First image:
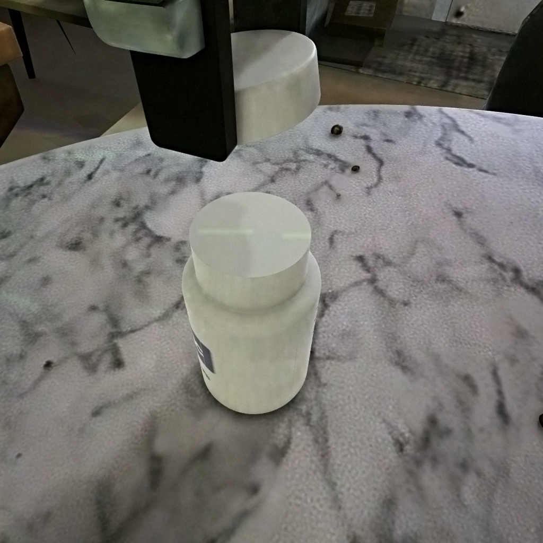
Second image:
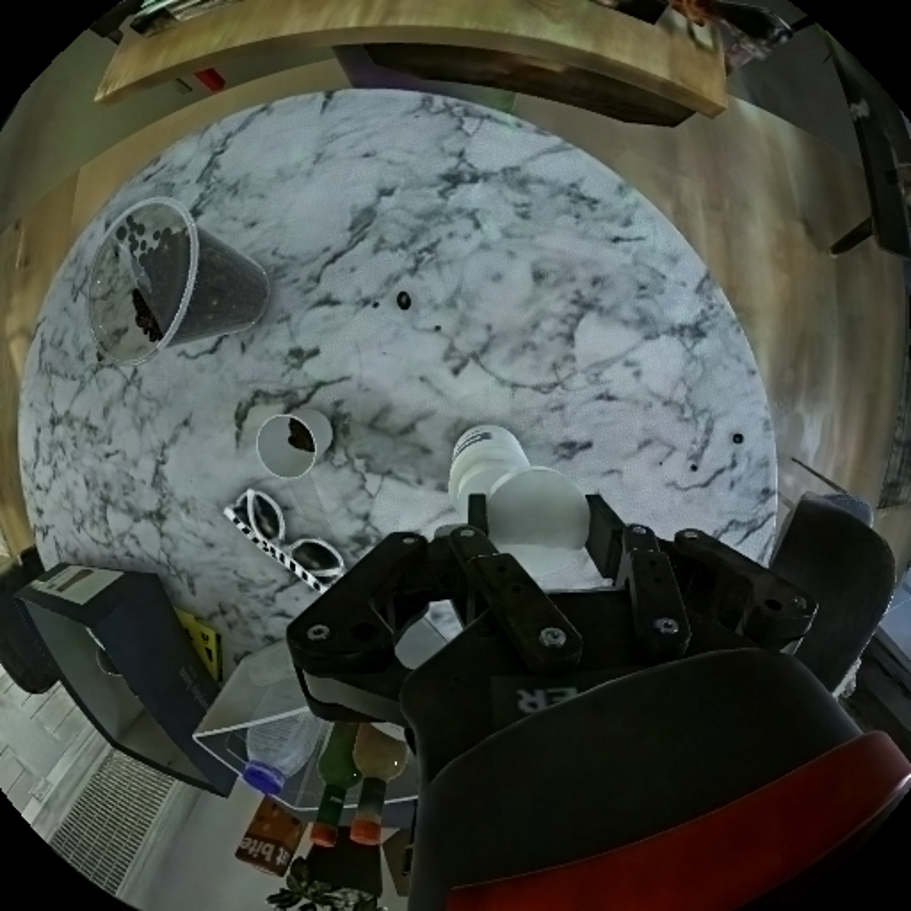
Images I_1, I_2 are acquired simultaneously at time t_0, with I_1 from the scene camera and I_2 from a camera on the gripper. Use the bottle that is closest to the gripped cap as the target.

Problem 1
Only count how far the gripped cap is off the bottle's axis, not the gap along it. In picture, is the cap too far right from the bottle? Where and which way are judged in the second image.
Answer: Yes
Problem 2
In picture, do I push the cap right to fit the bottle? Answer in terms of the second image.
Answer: No
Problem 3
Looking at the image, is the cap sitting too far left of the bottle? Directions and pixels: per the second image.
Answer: No
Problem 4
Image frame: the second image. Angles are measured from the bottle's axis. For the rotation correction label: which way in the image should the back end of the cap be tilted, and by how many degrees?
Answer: Left, 3°
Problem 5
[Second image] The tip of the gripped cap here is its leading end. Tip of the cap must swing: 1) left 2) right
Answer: 2
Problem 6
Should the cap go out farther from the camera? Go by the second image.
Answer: Yes
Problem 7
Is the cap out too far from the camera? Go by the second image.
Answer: No
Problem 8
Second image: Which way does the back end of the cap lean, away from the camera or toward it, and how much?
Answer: Toward the camera, 10 degrees.
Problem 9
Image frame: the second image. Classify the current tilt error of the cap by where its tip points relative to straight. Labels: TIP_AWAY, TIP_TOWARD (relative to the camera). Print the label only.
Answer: TIP_AWAY
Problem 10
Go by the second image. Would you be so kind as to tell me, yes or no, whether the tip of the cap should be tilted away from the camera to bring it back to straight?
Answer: No
